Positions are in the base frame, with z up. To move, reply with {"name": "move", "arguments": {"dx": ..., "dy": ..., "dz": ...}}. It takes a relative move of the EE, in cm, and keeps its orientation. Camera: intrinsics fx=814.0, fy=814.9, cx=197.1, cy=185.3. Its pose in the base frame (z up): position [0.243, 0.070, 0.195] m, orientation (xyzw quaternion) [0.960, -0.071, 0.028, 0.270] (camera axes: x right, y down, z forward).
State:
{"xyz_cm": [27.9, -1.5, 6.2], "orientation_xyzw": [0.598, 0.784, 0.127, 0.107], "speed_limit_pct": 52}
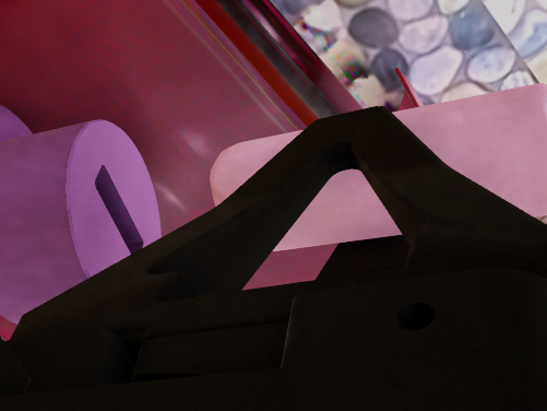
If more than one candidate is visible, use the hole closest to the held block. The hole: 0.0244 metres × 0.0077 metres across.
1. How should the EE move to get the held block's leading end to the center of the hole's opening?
{"name": "move", "arguments": {"dx": -2.2, "dy": -0.8, "dz": -1.5}}
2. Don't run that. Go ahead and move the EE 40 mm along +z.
{"name": "move", "arguments": {"dx": 0.0, "dy": 0.0, "dz": 4.0}}
